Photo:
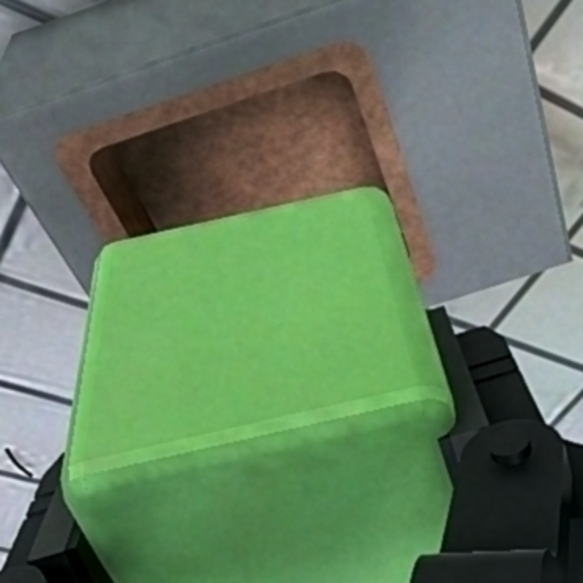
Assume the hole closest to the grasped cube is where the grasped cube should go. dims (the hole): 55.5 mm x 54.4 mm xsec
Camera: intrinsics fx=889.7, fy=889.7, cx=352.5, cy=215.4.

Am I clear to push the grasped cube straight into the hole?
No. Turn the grasped cube 7 degrees anticlockwise, as seen from its rear end. Move the grasped cube 2.5 mm away from the viewer. Then guide it straight in.

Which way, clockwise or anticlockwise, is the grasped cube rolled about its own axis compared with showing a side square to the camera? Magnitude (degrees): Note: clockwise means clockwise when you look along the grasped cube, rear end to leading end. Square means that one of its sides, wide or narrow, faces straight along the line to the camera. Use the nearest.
9 degrees anticlockwise

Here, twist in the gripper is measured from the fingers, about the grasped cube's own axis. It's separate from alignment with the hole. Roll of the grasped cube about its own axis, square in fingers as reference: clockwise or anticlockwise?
clockwise
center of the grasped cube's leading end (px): (271, 313)
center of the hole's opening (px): (259, 215)
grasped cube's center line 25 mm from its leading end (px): (280, 417)
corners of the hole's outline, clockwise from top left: (80, 154), (345, 64), (414, 267), (189, 340)
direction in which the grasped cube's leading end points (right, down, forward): [-0.14, -0.57, 0.81]
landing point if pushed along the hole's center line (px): (261, 205)
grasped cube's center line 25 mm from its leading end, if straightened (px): (280, 417)
